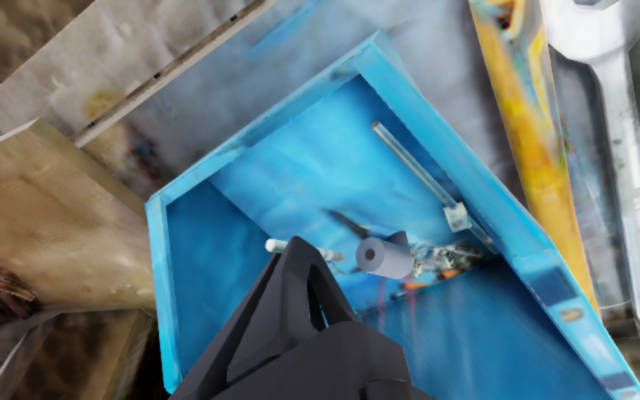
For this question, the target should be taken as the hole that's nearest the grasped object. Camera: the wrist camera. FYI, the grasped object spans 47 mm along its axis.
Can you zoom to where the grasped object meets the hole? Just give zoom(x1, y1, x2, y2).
zoom(300, 200, 400, 300)
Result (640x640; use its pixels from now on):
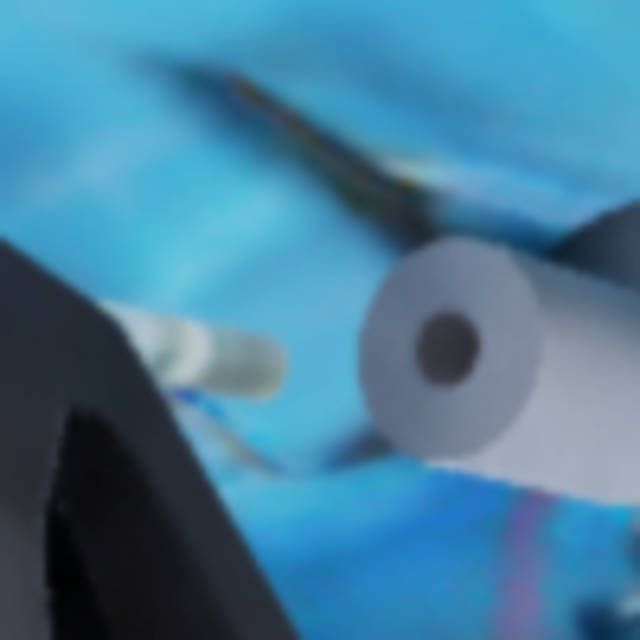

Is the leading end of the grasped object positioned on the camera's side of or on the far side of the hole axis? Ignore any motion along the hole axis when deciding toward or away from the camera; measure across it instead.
Camera's side

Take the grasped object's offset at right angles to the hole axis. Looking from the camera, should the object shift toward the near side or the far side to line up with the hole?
Far side

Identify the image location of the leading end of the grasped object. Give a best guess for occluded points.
x=263, y=367

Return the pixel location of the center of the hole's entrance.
x=447, y=348

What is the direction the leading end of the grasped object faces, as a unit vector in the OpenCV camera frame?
[0.63, 0.20, 0.75]

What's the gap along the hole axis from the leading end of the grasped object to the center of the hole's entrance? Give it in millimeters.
25.2 mm

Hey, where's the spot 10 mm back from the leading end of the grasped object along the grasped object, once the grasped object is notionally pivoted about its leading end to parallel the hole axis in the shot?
x=175, y=345

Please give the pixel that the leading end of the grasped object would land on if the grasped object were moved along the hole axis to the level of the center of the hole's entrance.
x=457, y=417
